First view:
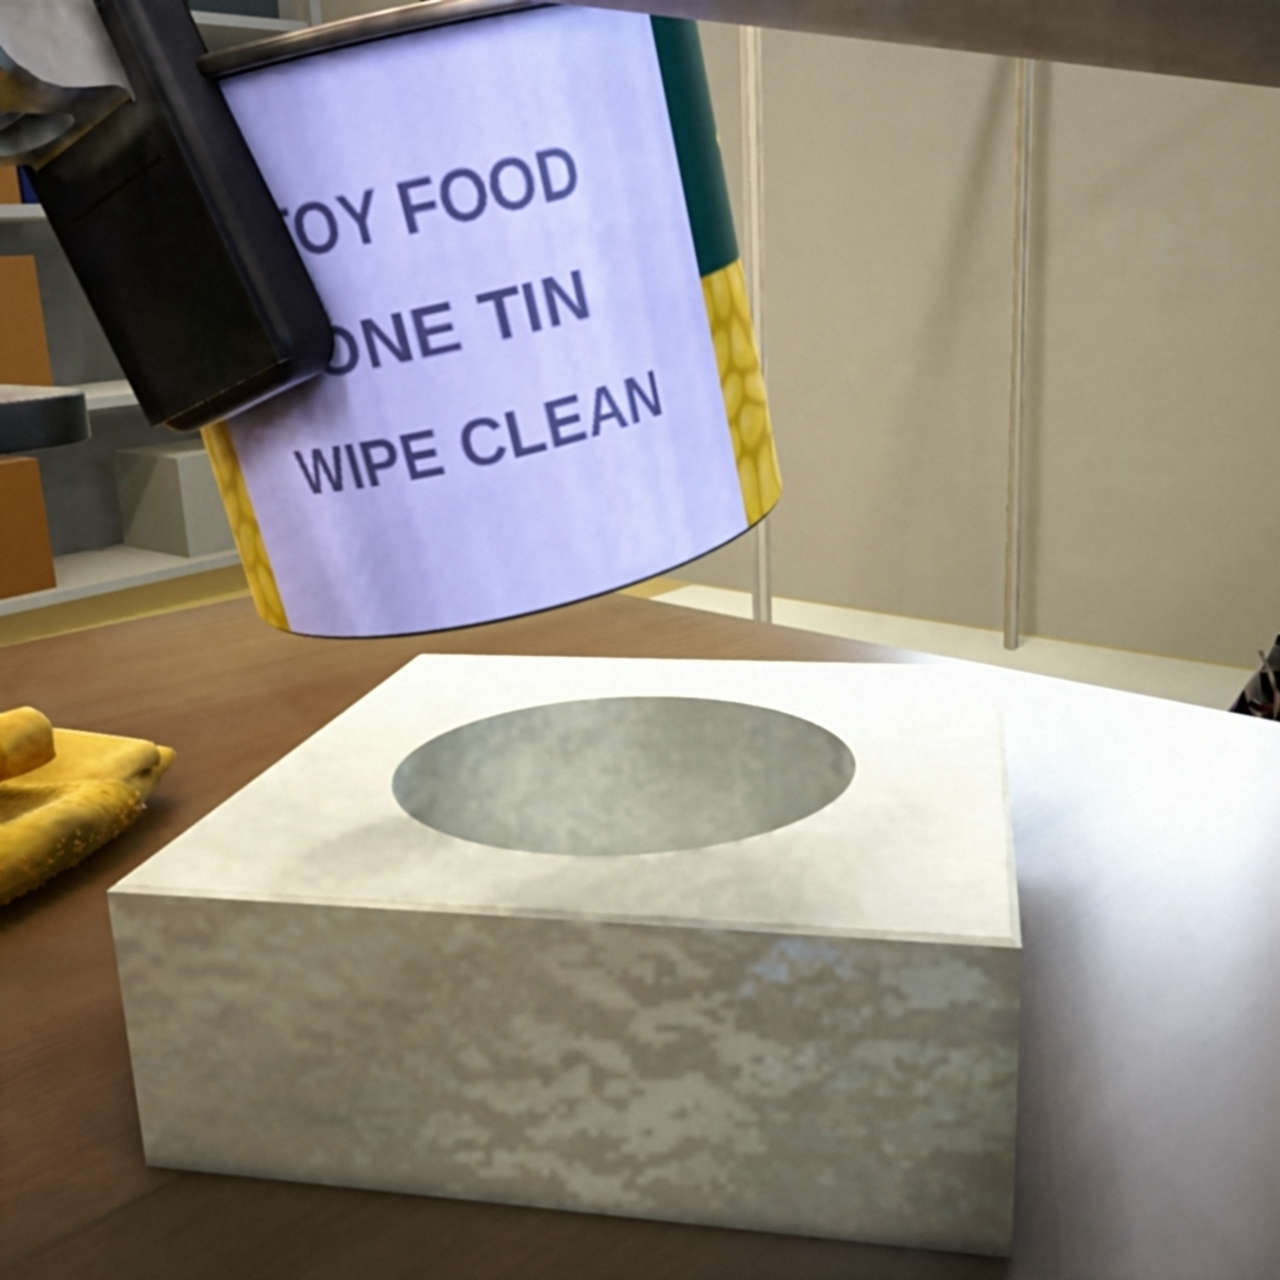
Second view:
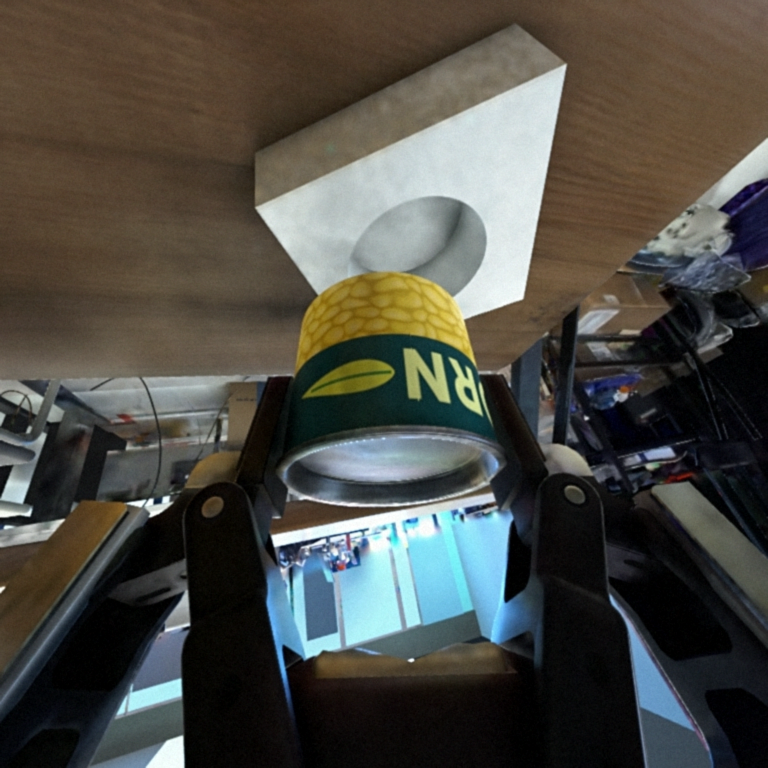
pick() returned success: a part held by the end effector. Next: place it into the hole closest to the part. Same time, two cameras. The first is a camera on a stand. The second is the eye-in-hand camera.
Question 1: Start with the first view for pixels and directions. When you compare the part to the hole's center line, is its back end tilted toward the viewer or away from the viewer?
Toward

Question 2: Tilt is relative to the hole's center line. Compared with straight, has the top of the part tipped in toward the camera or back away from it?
It has tipped 4 degrees in toward the camera.

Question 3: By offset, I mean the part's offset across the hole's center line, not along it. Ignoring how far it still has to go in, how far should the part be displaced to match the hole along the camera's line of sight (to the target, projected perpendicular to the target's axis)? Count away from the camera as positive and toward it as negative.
+20.0 mm
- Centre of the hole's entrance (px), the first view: (623, 763)
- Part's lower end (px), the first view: (521, 540)
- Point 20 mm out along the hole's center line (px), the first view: (617, 624)
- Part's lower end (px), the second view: (383, 339)
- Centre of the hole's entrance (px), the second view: (417, 267)
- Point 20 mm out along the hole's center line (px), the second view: (428, 299)
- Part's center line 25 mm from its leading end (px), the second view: (386, 392)
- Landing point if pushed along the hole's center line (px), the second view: (367, 276)
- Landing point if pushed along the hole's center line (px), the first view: (538, 822)
